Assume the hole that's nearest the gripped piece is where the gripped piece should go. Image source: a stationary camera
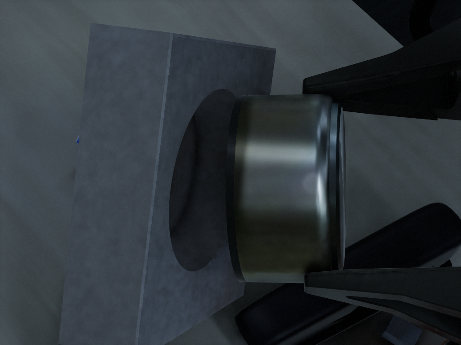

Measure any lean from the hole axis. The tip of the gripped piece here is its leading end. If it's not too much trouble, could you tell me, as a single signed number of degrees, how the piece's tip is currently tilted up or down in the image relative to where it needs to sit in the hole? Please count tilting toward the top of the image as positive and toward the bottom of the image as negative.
-11°
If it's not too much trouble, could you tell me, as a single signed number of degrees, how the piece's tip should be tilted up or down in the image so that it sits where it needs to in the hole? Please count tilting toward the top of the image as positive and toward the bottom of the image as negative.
+11°
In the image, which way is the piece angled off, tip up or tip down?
Tip down
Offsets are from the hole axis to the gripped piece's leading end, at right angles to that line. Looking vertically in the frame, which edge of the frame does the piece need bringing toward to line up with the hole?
The top edge
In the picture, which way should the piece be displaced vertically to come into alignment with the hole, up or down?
Up
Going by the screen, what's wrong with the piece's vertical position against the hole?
It's low
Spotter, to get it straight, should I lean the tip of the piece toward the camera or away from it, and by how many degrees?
Away from the camera, 11°
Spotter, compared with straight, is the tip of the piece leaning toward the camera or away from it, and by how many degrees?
Toward the camera, 11°
